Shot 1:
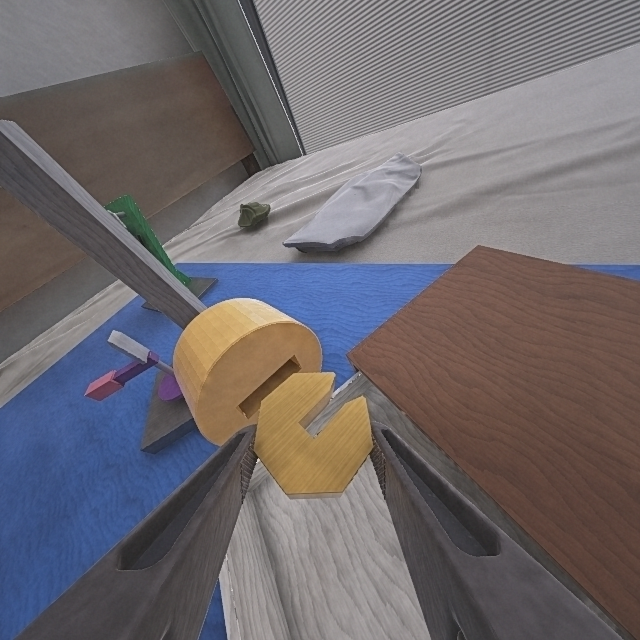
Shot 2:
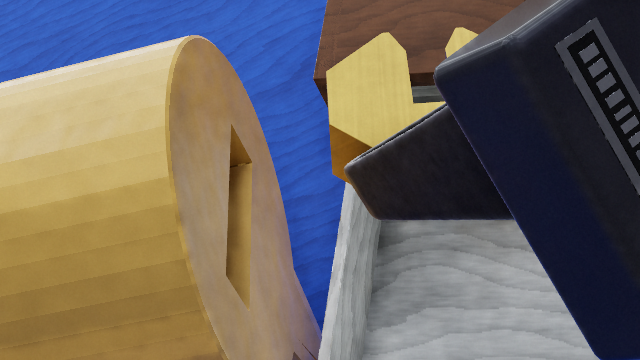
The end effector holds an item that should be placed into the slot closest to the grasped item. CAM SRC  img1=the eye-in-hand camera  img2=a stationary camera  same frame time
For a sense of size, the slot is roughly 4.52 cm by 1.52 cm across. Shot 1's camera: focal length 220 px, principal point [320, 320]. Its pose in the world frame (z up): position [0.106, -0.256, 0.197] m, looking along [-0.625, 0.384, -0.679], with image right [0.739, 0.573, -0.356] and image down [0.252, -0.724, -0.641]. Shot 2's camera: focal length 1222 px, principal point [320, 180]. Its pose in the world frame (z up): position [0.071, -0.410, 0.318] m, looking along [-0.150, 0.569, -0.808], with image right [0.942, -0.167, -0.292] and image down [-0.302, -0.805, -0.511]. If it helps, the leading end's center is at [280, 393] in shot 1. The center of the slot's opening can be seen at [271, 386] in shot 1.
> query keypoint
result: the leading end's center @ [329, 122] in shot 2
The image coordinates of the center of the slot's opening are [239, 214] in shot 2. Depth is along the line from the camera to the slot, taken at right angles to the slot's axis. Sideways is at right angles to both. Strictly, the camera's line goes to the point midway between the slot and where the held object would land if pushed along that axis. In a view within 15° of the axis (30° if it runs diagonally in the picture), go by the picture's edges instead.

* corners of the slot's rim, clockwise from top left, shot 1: [235, 407], [294, 354], [301, 368], [248, 419]
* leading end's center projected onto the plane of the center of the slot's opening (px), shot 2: [199, 151]
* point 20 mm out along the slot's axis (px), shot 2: [321, 197]
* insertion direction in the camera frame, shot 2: [-0.95, 0.21, 0.21]

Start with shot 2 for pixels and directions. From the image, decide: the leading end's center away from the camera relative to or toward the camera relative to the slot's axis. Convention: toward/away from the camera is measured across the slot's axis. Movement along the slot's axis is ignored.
toward

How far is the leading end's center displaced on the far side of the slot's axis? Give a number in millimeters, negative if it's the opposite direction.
-20.0
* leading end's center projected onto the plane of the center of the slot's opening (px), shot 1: [250, 363]

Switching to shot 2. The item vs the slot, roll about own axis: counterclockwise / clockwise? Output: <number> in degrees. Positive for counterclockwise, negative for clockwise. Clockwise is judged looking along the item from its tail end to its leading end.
-8

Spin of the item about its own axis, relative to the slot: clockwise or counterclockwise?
clockwise
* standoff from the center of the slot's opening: 29.6 mm

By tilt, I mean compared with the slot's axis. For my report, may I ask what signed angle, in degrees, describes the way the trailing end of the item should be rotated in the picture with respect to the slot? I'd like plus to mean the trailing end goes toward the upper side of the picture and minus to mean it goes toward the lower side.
+9°

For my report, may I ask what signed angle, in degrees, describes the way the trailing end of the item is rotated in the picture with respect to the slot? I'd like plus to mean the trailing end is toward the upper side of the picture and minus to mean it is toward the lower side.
-9°
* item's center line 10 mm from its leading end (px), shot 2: [375, 119]
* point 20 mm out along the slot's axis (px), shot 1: [290, 404]

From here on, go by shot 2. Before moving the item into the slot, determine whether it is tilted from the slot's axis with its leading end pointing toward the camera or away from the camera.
toward

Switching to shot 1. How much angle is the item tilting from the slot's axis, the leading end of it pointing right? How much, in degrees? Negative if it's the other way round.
0

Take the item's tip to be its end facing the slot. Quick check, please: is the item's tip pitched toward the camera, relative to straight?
Yes

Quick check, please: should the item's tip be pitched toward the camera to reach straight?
No
